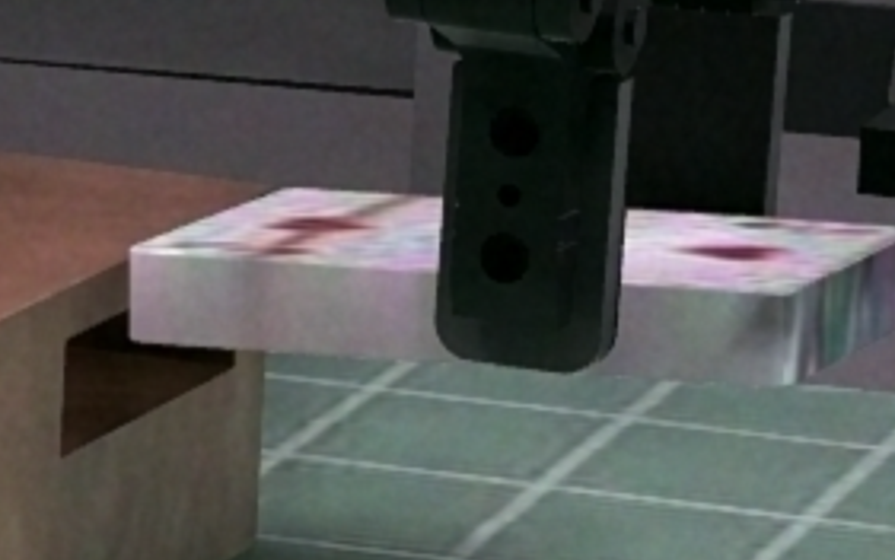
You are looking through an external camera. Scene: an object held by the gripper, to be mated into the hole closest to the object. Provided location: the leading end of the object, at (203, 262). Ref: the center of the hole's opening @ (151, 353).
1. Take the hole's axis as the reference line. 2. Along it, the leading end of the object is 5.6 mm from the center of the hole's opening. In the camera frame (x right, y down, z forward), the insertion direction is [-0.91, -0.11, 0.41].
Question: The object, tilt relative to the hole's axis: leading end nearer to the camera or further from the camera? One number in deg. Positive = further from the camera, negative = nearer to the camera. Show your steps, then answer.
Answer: Leading end at (203, 262)
50 mm back along its center line: (564, 287)
If it were straight, that would be at (563, 310)
The difference has a component of 1.0 px nearer to the camera
At about 2.42 px/mm, that's 1.0 / 2.42 = 0.4 mm
Its back end leans asin(0.4 / 50) = 0° that way
Answer: 0
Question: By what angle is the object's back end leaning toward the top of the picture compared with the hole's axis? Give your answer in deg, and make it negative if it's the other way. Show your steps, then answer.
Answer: Leading end at (203, 262)
50 mm back along its center line: (564, 287)
If it were straight, that would be at (563, 310)
The difference has a component of 22.9 px toward the top of the picture
At about 7.73 px/mm, that's 22.9 / 7.73 = 3.0 mm
Its back end leans asin(3.0 / 50) = 3° that way, so its leading end points toward the bottom of the picture
Answer: +3
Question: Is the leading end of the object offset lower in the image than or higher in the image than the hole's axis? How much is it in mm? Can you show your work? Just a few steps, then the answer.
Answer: Leading end at (203, 262), hole at (151, 353)
Gap along the axis ≈ 5.6 mm
Pushed straight in, it lands at (164, 257)
Its miss has a component of 97.5 px toward the top of the picture
Scale that way ≈ 7.58 px/mm
Offset = 97.5 / 7.58 = 12.9 mm
Answer: 12.9 mm higher
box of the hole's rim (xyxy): [59, 253, 240, 459]
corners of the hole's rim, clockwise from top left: (65, 339), (240, 253), (234, 367), (59, 459)
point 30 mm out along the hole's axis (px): (365, 383)
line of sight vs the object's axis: 69°
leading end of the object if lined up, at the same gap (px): (191, 359)
